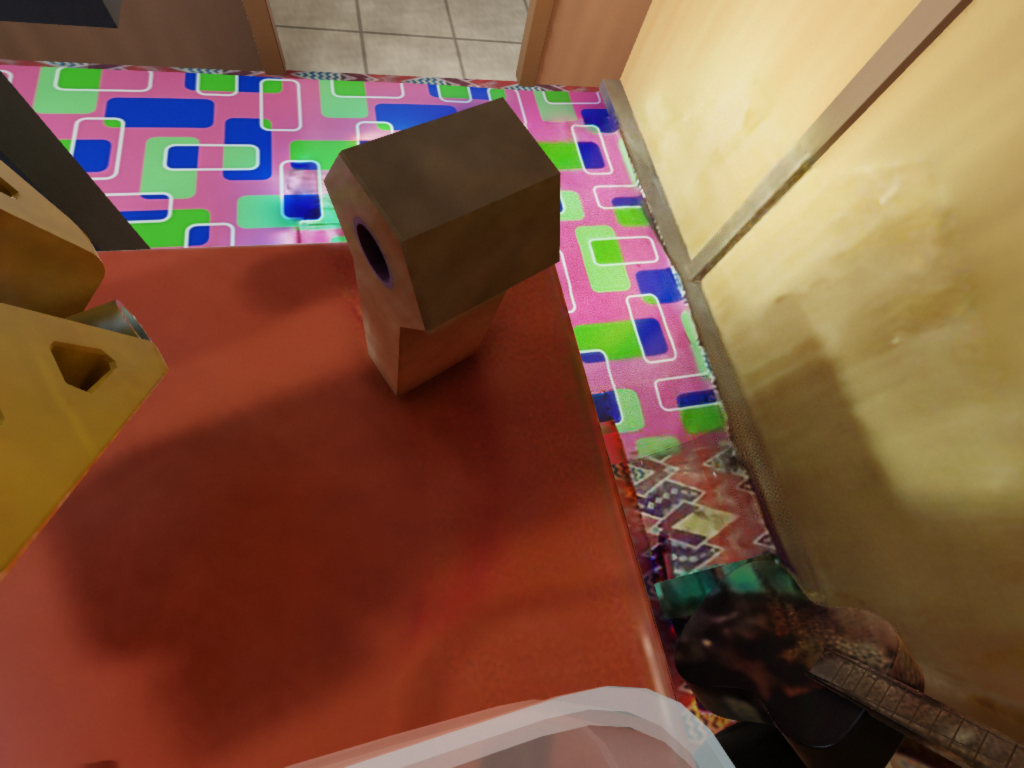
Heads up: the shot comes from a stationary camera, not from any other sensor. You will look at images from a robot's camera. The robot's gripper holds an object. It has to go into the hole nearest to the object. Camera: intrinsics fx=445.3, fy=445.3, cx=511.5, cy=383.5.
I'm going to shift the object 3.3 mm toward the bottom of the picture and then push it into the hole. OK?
Not yet. Tilt the object's tail end 2° away from the viewer, pivoting on its leading end. Then make that move, and push it straight in.
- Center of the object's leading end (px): (136, 327)
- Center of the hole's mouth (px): (373, 254)
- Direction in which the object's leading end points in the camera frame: [0.77, -0.49, 0.40]
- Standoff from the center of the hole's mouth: 33.0 mm
